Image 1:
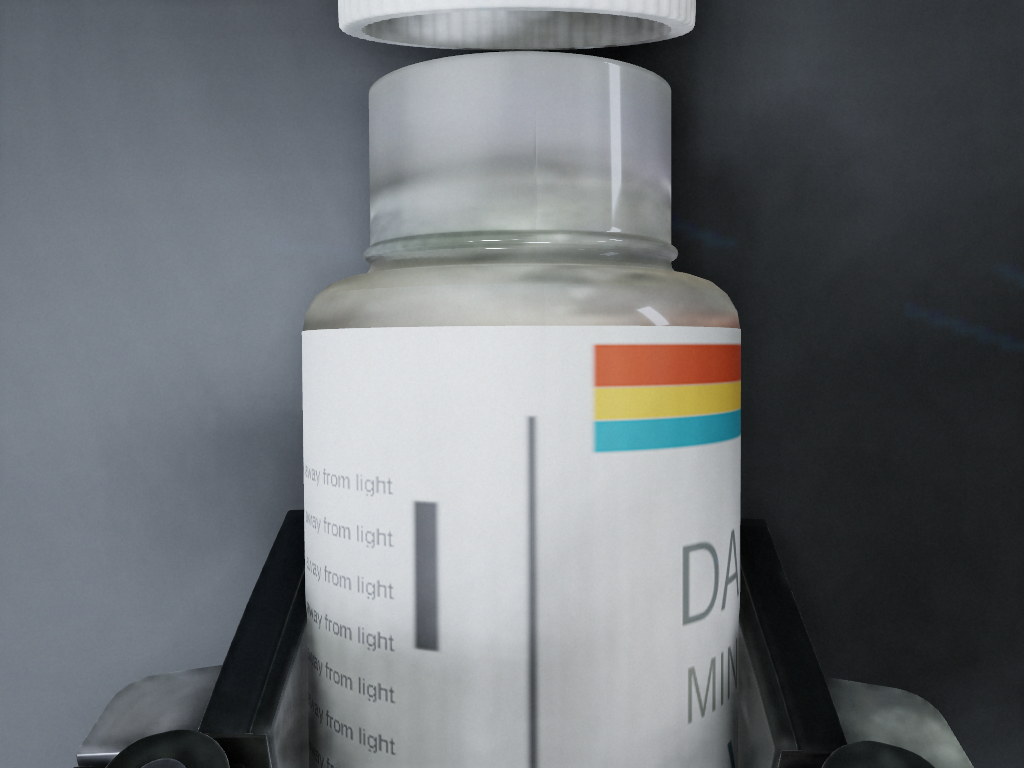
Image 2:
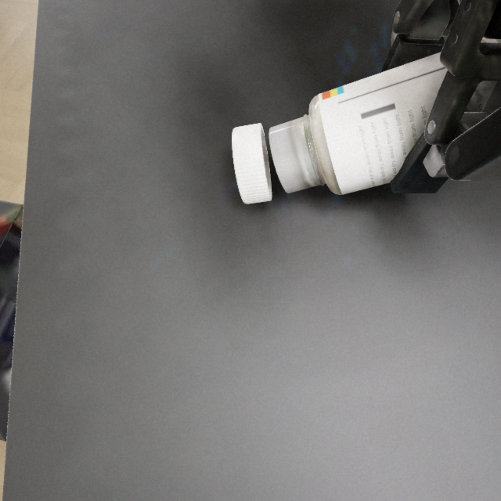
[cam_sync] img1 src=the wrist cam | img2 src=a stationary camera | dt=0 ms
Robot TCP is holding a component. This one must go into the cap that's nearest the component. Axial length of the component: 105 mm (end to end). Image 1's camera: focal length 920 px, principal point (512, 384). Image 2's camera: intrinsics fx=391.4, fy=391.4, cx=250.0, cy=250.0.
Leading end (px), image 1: (519, 99)
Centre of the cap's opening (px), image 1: (516, 32)
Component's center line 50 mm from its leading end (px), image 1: (521, 526)
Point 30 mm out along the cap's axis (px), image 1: (516, 294)
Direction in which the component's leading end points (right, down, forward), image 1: [-0.01, -1.00, -0.04]
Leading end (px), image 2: (280, 160)
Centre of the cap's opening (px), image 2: (266, 162)
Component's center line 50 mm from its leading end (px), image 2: (379, 131)
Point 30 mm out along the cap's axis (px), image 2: (324, 153)
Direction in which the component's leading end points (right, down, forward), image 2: [-0.92, 0.21, 0.32]
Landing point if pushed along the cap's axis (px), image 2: (266, 162)
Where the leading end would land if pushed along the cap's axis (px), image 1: (519, 33)
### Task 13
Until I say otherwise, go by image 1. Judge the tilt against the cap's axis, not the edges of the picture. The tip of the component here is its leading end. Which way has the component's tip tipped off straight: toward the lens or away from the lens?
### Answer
Away from the lens, by 12°.
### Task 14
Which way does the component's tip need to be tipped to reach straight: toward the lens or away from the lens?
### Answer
Toward the lens, by 12°.
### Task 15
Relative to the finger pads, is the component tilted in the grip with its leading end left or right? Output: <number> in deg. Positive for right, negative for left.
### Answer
-1
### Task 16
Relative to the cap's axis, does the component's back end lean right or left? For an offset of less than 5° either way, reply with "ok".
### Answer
ok
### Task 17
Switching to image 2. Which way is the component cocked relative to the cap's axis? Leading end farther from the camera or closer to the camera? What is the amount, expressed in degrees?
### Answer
Farther, 9°
